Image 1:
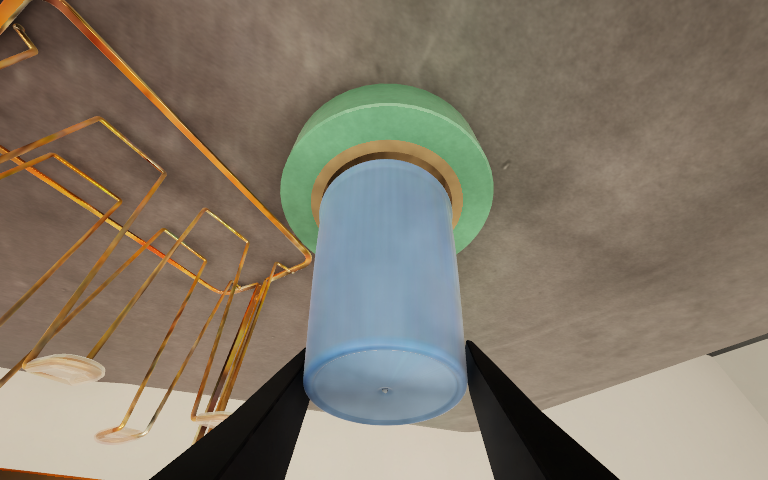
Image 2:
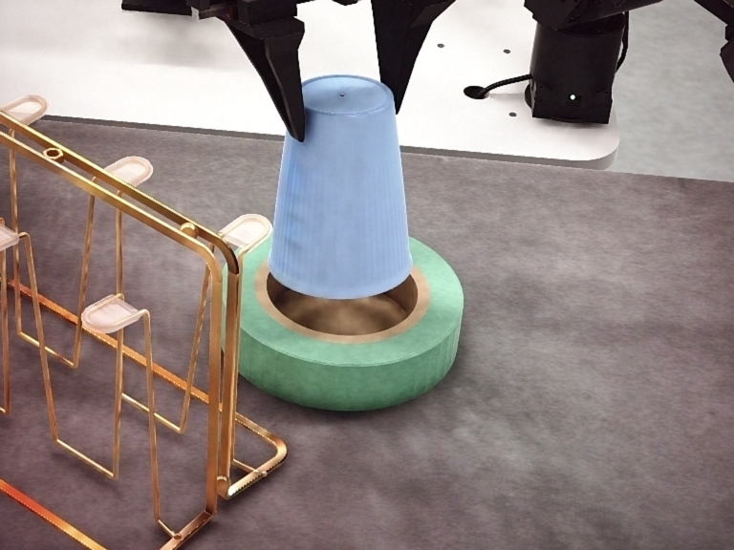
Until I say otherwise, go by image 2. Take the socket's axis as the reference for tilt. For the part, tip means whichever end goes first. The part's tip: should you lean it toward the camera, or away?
away
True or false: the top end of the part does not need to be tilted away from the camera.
True
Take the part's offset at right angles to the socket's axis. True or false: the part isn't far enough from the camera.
False
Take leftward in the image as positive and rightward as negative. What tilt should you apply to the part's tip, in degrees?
4°
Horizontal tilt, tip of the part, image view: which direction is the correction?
Left
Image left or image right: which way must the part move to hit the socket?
Image right
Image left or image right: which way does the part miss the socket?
Image left
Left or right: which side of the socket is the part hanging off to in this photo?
left
